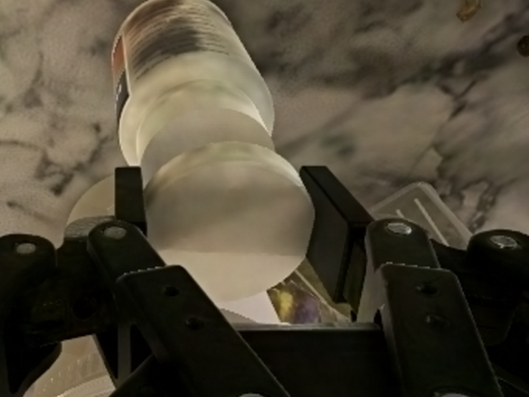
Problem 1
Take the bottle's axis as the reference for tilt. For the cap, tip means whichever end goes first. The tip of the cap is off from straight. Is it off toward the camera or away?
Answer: away

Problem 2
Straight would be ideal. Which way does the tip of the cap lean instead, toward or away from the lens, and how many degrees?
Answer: Away from the lens, 2°

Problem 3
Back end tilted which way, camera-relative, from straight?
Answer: Toward the camera.

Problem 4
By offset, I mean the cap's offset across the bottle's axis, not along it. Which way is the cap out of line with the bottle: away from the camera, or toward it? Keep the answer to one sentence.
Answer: It is out of line away from the camera.
